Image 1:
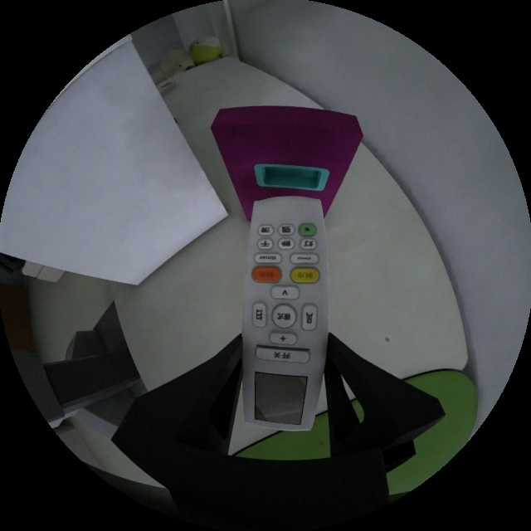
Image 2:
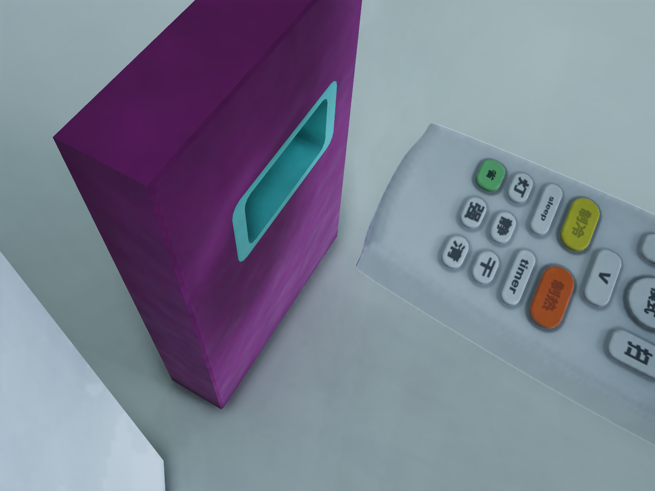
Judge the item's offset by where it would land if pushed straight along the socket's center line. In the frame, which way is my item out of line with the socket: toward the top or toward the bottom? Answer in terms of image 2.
top
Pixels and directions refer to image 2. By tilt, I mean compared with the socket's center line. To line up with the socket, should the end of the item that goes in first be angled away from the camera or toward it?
away
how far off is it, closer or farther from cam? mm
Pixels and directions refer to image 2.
closer, 11.1 mm
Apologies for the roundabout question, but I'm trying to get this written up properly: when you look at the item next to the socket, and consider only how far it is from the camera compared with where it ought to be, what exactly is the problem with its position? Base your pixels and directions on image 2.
It's too close to the camera
